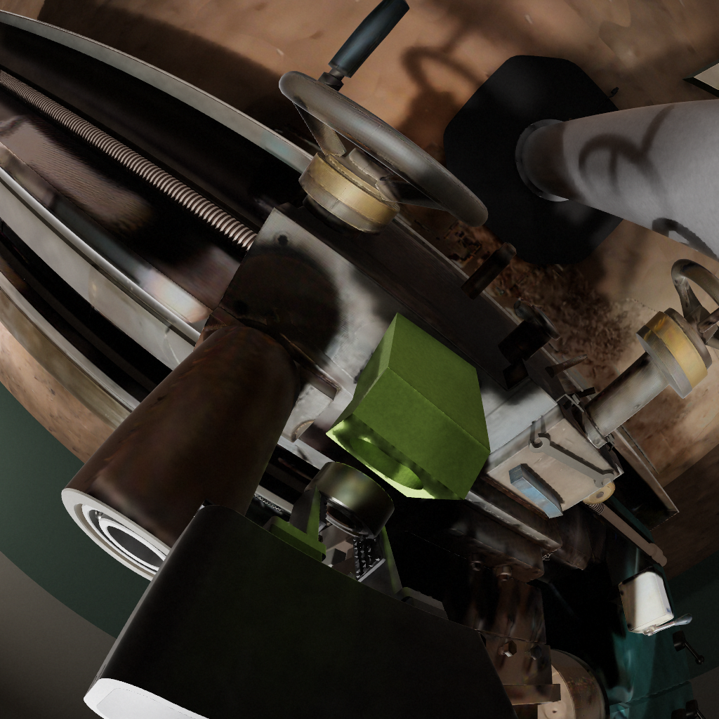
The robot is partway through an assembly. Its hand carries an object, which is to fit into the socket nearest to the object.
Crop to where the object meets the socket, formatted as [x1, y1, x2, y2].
[310, 370, 470, 530]
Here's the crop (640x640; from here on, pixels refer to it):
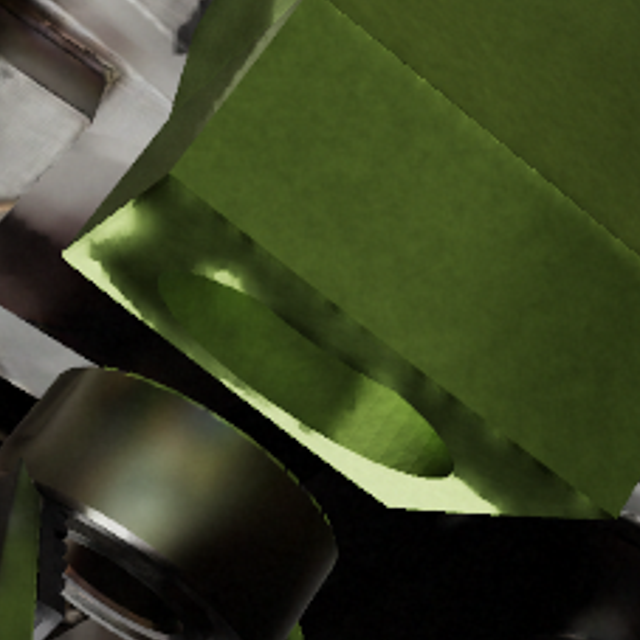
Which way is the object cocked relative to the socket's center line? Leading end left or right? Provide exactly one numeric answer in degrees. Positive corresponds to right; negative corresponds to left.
-1
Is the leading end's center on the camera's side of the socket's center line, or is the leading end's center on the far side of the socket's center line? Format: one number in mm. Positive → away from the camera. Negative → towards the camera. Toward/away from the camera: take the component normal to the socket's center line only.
-3.6
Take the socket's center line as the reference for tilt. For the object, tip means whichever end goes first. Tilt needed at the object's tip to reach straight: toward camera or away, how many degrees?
Toward, 12°
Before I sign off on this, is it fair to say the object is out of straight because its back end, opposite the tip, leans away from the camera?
No
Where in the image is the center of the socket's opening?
[302, 379]
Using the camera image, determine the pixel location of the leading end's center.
[194, 472]
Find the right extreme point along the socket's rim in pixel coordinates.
[447, 477]
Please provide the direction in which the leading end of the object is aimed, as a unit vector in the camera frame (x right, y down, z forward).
[0.54, -0.60, 0.59]
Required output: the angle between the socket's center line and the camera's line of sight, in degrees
77°
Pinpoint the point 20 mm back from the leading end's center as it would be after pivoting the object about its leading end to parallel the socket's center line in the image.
[115, 578]
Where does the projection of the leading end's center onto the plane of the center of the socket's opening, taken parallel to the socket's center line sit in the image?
[278, 357]
